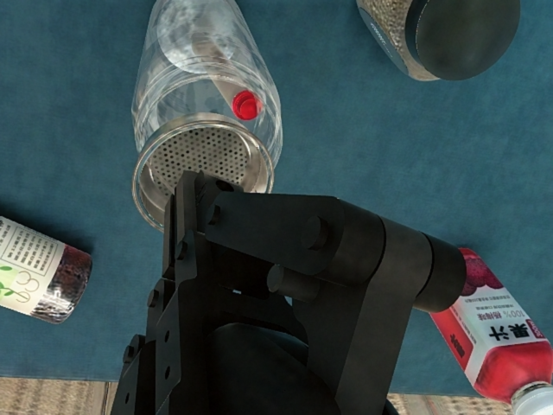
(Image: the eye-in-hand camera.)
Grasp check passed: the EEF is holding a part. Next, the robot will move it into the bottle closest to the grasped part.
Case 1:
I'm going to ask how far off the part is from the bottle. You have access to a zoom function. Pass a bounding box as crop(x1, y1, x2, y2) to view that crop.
crop(50, 0, 340, 290)
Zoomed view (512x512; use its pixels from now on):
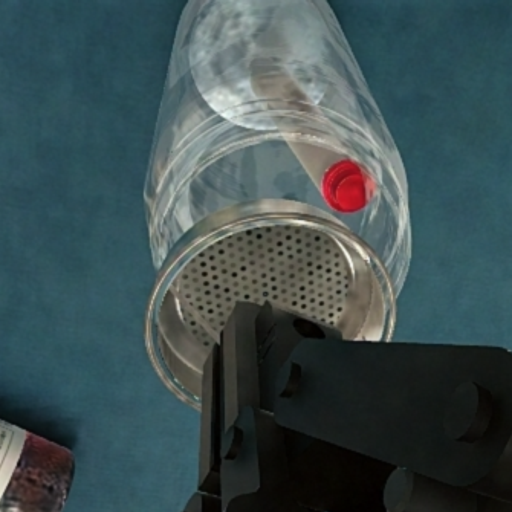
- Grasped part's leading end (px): (265, 292)
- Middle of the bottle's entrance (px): (285, 255)
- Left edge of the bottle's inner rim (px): (165, 264)
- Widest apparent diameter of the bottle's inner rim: 235 px
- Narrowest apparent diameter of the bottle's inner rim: 211 px
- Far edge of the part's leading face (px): (273, 373)
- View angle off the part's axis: 33°
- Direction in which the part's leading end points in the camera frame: [-0.27, -0.59, 0.76]
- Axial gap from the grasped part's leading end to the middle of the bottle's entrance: 15.8 mm
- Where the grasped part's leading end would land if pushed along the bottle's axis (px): (262, 260)
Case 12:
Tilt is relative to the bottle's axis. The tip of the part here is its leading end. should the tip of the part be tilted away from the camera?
yes
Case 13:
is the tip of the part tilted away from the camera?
no
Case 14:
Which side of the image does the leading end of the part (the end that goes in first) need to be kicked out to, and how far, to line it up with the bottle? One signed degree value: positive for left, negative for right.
-6°
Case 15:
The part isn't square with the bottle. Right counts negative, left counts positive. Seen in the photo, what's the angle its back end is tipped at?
-6°
